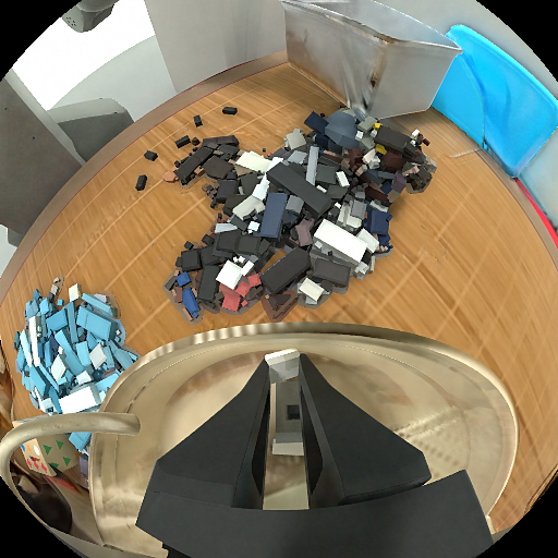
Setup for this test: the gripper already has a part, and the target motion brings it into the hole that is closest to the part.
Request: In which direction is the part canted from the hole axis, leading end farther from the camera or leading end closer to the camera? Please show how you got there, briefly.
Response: Leading end at x=282, y=375
10 mm back along its center line: x=282, y=362
If it were straight, that would be at x=282, y=360
The difference has a component of 2.2 px closer to the camera
At about 1.43 px/mm, that's 2.2 / 1.43 = 1.5 mm
Its back end leans asin(1.5 / 10) = 9° that way, so its leading end points farther from the camera
Answer: farther
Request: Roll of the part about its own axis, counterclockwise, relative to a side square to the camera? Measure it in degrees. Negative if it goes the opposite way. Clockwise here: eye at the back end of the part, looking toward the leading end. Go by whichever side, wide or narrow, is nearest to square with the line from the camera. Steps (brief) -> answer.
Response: Across its leading end, its midline runs from x=268, y=379 to x=297, y=370
Square to the camera, that would run from x=267, y=375 to x=298, y=374
So it's rolled about 20° counterclockwise
Answer: 20
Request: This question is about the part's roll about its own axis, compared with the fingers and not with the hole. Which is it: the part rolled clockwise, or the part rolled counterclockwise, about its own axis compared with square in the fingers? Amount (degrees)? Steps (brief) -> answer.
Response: Across its leading end, its midline runs from x=268, y=379 to x=297, y=370
Square in the fingers, that would run from x=267, y=375 to x=298, y=374
So it's rolled about 20° counterclockwise
Answer: 20° counterclockwise
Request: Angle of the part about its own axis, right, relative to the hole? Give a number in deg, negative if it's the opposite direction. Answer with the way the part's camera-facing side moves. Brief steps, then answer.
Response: Across its leading end, its midline runs from x=268, y=379 to x=297, y=370
Matched to the hole, that would run from x=267, y=375 to x=298, y=374
So it's rolled about 20° right
Answer: 20
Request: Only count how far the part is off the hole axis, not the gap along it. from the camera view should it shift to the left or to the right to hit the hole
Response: to the right
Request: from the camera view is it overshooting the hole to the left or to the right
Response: to the left
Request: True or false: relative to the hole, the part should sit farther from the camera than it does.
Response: False
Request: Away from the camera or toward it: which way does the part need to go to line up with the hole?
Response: toward
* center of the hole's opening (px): x=303, y=411
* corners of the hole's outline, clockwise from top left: x=286, y=405, x=319, y=403, x=321, y=417, x=287, y=419
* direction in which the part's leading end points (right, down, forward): [0.02, 0.85, 0.52]
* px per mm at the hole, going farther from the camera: 1.4
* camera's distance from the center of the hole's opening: 14.0 cm
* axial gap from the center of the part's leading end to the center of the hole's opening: 28.3 mm
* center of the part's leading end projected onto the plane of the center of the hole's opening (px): x=282, y=408
